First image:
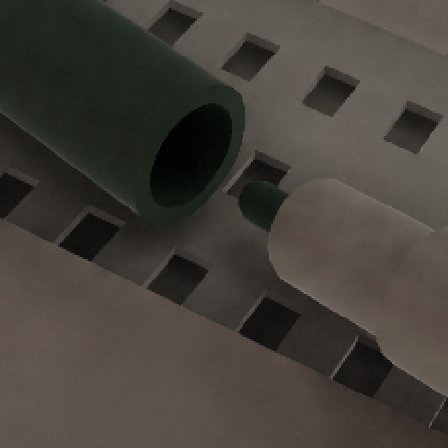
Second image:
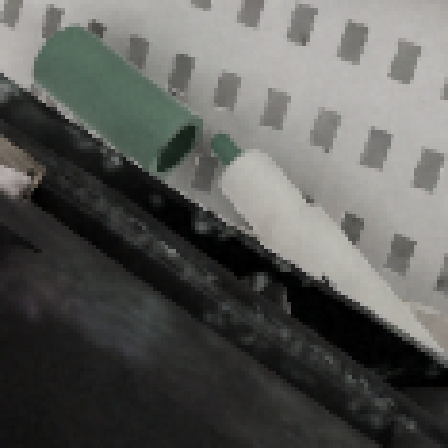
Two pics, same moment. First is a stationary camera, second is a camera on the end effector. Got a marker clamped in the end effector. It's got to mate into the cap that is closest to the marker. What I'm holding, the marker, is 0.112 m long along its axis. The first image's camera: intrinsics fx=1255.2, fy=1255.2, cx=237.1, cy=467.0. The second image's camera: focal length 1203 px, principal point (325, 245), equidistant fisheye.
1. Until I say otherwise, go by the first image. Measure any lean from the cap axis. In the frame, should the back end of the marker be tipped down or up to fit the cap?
down
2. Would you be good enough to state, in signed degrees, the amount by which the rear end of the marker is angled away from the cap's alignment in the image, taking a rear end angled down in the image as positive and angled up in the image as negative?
-4.4°
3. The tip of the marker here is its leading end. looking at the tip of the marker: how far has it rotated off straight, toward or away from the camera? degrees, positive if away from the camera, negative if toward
+14.8°
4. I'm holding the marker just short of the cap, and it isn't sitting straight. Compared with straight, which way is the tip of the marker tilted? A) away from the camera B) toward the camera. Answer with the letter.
A
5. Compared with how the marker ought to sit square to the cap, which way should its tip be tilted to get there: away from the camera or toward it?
Toward it
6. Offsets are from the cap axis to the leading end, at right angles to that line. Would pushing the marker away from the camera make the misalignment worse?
Yes
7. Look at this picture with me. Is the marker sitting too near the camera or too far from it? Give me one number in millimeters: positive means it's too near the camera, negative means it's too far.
-6.5 mm
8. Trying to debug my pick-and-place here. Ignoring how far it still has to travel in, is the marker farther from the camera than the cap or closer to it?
Farther
